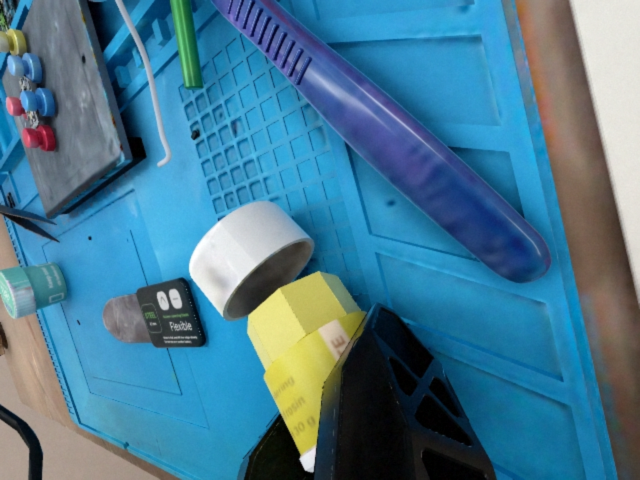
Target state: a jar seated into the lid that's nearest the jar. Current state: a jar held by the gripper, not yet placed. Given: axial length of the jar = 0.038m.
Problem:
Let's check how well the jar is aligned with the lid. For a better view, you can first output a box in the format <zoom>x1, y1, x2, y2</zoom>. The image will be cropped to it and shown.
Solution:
<zoom>180, 230, 360, 410</zoom>
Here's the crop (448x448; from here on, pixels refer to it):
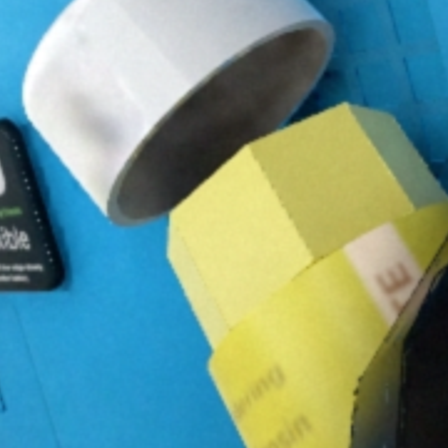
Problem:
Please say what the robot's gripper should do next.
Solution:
Tilt the jar's rear end 11 degrees right and 7 degrees to the far side, pivoting on its leading end. Then guide it straight in.
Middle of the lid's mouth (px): [228, 125]
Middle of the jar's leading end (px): [280, 183]
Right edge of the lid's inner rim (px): [326, 37]
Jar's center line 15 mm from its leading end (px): [346, 295]
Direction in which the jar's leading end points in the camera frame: [-0.51, -0.74, 0.44]
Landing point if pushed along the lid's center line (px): [228, 125]
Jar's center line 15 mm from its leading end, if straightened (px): [368, 281]
